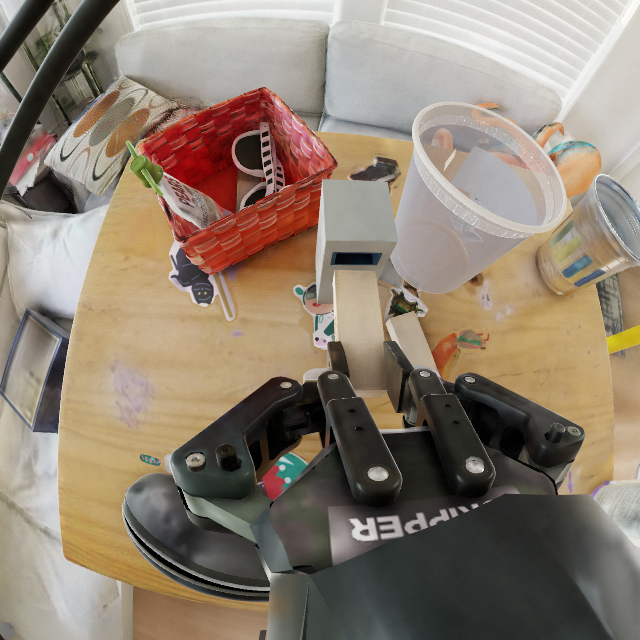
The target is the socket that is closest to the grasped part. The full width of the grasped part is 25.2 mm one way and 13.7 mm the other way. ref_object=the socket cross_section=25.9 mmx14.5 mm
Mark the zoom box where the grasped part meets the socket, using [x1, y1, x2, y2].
[230, 220, 450, 440]
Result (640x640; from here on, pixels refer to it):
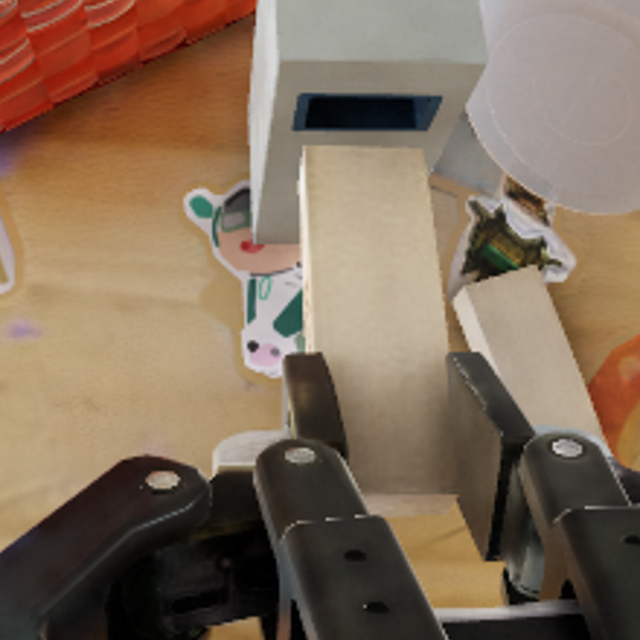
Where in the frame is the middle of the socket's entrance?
[366, 113]
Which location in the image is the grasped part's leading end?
[359, 165]
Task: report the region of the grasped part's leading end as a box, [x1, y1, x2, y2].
[298, 143, 423, 186]
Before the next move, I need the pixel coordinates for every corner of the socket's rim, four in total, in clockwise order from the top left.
[310, 96], [431, 98], [417, 129], [303, 128]
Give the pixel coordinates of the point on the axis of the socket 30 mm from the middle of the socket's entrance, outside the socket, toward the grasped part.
[377, 242]
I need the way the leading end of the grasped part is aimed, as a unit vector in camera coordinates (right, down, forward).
[-0.01, -0.87, 0.50]
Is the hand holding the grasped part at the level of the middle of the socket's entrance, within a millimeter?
No
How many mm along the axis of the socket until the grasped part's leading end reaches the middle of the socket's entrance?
12.3 mm
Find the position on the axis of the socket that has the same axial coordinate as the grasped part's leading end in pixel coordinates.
[370, 164]
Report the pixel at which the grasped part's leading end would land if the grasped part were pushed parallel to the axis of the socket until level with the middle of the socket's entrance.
[355, 114]
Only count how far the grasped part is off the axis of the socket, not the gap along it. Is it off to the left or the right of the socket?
left
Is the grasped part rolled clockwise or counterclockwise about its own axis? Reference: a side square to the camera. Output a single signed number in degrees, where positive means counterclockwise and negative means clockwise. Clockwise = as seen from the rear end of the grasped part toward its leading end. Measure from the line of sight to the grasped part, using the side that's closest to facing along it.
-10
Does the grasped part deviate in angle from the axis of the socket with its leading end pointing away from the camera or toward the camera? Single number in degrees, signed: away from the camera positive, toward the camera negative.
13
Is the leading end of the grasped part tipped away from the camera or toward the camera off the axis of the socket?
Away
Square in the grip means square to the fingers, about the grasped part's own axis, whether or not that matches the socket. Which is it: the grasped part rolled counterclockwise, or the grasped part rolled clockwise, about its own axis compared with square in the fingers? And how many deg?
0 deg
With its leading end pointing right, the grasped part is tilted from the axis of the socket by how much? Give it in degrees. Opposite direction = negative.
0
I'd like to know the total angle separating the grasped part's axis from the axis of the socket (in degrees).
13 deg
